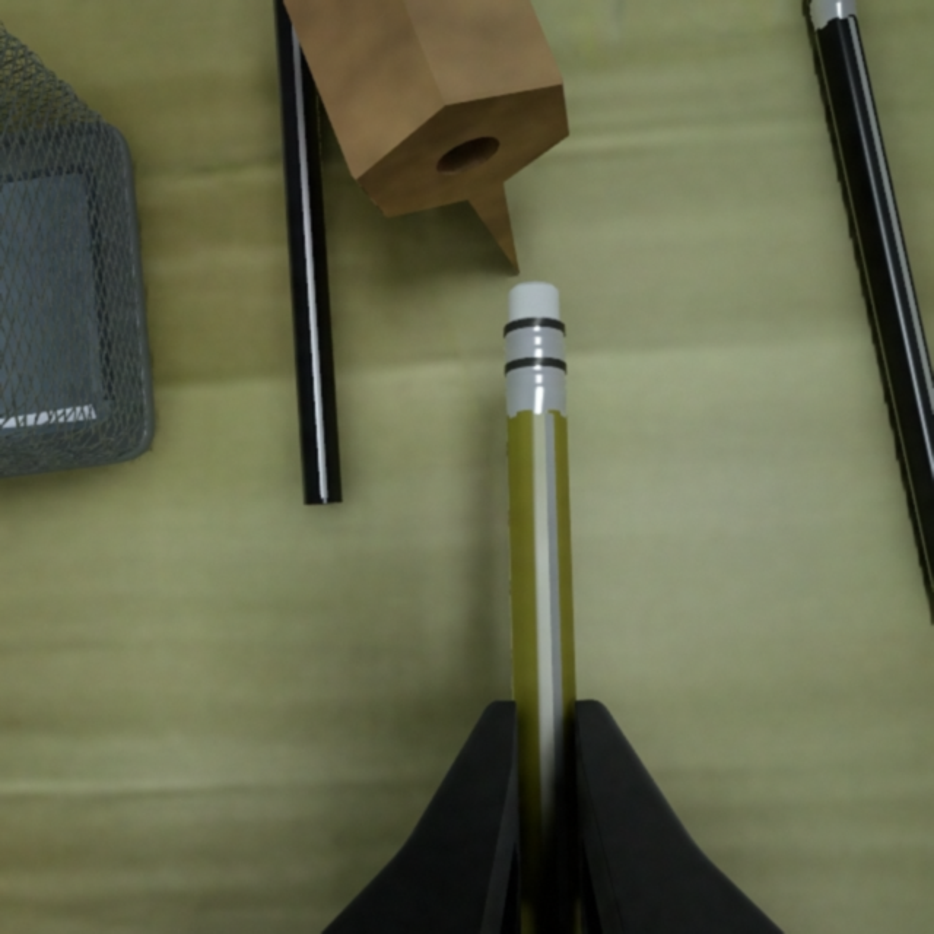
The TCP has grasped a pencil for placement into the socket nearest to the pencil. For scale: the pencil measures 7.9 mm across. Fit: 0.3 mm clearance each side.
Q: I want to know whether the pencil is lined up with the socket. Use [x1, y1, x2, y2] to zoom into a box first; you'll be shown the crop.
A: [330, 100, 780, 550]
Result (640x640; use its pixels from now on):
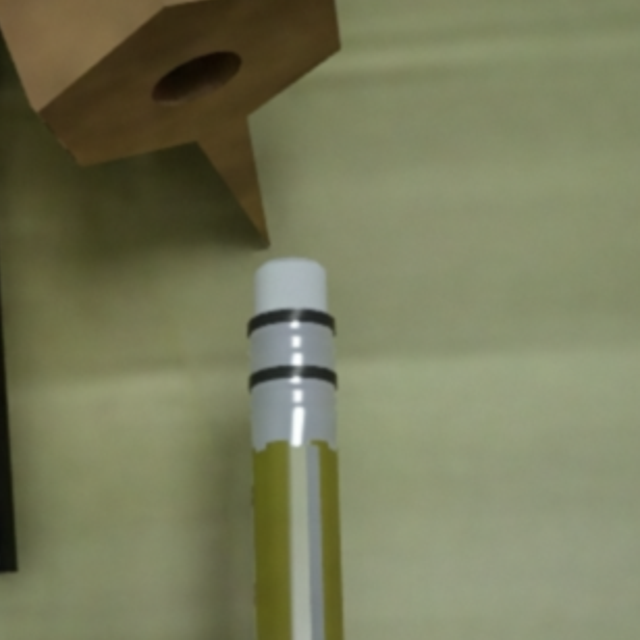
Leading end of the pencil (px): [289, 268]
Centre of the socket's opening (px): [196, 79]
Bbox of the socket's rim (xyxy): [151, 51, 241, 105]
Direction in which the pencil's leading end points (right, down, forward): [-0.01, -0.98, 0.18]
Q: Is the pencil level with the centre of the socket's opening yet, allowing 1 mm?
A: No
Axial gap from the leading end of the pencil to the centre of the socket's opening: 18 mm
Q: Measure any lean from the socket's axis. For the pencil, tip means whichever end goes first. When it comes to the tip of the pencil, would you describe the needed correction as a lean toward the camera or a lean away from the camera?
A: Toward
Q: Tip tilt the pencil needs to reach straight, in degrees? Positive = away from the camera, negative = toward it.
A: -9°
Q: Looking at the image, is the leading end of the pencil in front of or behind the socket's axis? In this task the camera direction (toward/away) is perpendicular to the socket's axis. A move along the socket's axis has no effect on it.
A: Behind
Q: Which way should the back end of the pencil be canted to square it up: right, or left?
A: It should be canted right.
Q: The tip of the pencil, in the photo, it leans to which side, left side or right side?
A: right
